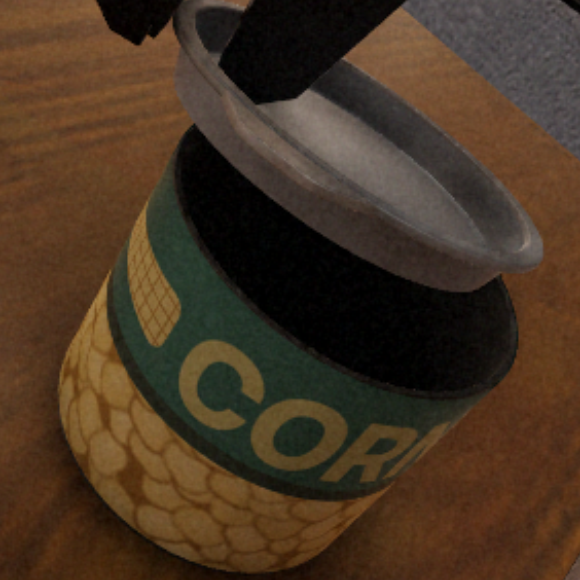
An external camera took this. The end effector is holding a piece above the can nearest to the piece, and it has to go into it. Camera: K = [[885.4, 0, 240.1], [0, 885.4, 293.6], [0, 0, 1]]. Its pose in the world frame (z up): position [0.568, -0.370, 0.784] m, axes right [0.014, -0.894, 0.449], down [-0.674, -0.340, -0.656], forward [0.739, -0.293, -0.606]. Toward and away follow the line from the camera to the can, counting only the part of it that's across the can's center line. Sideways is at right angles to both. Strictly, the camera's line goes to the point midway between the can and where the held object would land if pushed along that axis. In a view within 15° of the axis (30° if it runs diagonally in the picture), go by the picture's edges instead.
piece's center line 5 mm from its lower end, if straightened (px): [352, 142]
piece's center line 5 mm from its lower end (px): [354, 140]
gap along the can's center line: 8.6 mm
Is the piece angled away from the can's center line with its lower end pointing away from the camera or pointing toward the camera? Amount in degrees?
11° toward
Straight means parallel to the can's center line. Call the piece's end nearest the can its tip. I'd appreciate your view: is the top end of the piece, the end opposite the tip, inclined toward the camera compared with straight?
No
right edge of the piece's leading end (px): [489, 276]
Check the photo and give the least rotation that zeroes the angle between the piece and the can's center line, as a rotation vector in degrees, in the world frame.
[-5, -10, 0]
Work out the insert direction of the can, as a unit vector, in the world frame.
[0.00, 0.00, -1.00]
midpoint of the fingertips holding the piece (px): [193, 45]
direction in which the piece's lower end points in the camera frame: [-0.52, 0.73, 0.44]
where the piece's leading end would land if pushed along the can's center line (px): [309, 205]
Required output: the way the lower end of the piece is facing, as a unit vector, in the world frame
[-0.17, 0.08, -0.98]
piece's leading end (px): [335, 166]
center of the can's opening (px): [354, 237]
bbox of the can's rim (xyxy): [181, 114, 511, 391]
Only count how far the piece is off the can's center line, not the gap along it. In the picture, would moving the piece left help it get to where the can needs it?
No
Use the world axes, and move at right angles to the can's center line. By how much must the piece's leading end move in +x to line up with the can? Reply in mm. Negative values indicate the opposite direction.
-3.8
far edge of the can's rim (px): [399, 168]
